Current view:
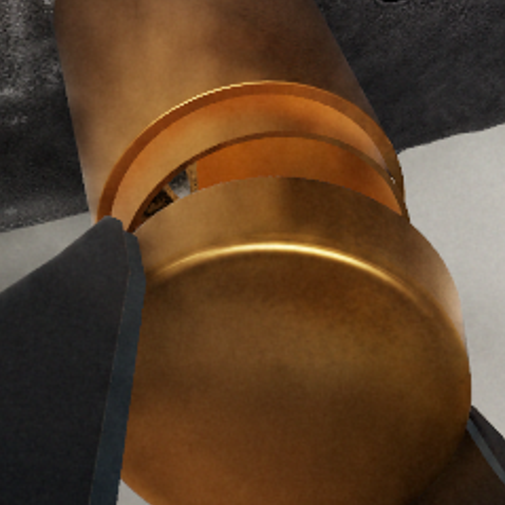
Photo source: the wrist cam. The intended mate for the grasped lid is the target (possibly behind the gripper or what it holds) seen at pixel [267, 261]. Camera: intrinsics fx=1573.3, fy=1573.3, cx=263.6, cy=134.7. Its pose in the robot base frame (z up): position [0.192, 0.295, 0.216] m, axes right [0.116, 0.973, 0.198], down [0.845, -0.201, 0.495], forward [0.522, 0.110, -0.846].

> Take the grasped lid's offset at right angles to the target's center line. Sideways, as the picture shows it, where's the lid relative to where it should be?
Too far left

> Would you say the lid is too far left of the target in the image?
Yes

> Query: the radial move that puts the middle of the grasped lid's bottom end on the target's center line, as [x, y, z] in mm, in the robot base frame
[4.5, 1.9, 0.0]

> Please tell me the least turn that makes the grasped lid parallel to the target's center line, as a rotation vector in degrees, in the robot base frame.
[-13, 3, 0]

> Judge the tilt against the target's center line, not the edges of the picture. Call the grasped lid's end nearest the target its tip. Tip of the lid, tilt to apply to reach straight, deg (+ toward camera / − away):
4.7°

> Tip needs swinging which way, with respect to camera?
Toward the camera.

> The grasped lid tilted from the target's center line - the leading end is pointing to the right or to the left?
Right

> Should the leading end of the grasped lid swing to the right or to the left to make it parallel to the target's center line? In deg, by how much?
12.4° left

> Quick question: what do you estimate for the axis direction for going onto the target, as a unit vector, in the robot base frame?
[0.00, 0.00, -1.00]

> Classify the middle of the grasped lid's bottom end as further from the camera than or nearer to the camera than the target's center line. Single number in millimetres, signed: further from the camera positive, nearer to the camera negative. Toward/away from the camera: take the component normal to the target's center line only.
-4.7

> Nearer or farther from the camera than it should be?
nearer
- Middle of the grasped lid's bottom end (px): (278,332)
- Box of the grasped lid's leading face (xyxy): [95, 175, 462, 473]
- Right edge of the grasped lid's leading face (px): (459,293)
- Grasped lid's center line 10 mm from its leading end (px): (276,403)
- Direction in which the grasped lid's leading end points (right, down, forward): [0.03, -0.49, 0.87]
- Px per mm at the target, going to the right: 9.8
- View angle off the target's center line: 36.5°
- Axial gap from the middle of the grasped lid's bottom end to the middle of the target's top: 17.2 mm
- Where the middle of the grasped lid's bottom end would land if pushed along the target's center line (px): (243,229)
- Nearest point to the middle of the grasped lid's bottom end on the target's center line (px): (304,365)
